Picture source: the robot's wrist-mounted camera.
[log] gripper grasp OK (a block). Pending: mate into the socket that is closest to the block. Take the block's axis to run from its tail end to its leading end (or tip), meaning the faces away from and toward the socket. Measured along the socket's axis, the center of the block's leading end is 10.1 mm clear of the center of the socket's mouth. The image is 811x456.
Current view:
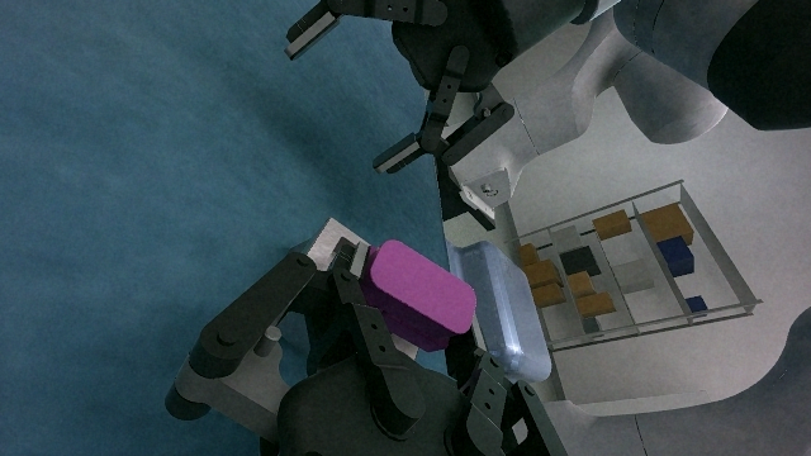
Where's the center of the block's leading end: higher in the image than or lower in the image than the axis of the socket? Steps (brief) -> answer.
Leading end at (393, 303), socket at (373, 284)
Gap along the axis ≈ 10.1 mm
Pushed straight in, it lands at (384, 308)
Its miss has a component of 26.2 px toward the bottom of the picture
Scale that way ≈ 1.66 px/mm
Offset = 26.2 / 1.66 = 15.8 mm
=> Lower
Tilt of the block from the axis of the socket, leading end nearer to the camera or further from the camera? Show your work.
If it were straight, the block would be seen about 36° from end-on
It's seen about 28° from end-on
Its tail end leans 36 - 28 = 8° nearer to the camera, so its leading end points further from the camera
=> Further
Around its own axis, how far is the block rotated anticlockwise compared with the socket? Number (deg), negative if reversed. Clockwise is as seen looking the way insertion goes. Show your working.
Across its leading end, its midline runs from (347, 277) to (437, 329)
Matched to the socket, that would run from (347, 276) to (436, 329)
So it's rolled about 1° anticlockwise
=> 1
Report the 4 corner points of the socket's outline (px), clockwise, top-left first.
(341, 235), (420, 290), (405, 334), (316, 277)
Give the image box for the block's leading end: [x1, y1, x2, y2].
[334, 255, 444, 353]
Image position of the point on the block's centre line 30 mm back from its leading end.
(418, 290)
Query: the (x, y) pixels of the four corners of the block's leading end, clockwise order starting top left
(359, 255), (444, 306), (429, 353), (334, 301)
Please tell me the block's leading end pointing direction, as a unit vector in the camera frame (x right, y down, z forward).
[-0.45, 0.41, 0.80]
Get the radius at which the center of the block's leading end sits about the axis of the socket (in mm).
15.8 mm
